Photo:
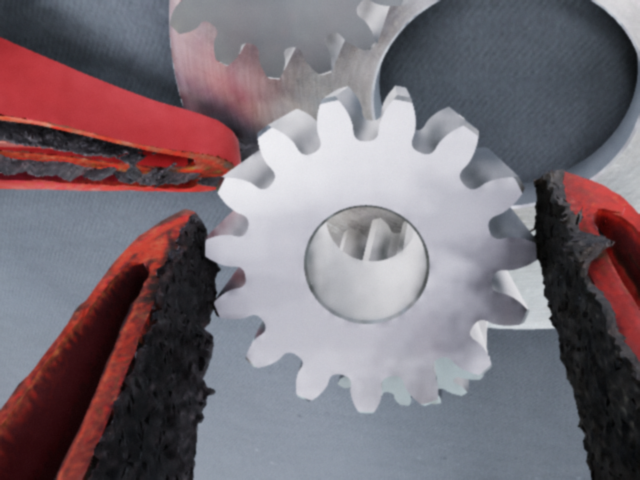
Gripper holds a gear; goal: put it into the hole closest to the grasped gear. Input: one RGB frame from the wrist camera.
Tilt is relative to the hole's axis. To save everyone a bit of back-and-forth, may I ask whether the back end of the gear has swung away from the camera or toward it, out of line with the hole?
Toward

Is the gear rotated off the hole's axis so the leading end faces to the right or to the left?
Left

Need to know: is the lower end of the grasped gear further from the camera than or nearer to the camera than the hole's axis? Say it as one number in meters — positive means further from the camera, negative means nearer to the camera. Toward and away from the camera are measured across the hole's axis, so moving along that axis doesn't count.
0.0004
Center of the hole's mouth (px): [499, 110]
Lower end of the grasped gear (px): [371, 216]
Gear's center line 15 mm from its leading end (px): [368, 242]
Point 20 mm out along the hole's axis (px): [497, 173]
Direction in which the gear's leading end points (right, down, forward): [0.11, -0.28, 0.95]
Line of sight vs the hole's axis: 32°
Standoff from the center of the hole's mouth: 0.0350 m
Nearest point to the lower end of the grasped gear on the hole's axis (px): [495, 231]
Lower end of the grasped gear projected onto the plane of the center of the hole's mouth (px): [399, 102]
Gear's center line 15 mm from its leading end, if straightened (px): [355, 284]
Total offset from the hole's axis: 0.0198 m
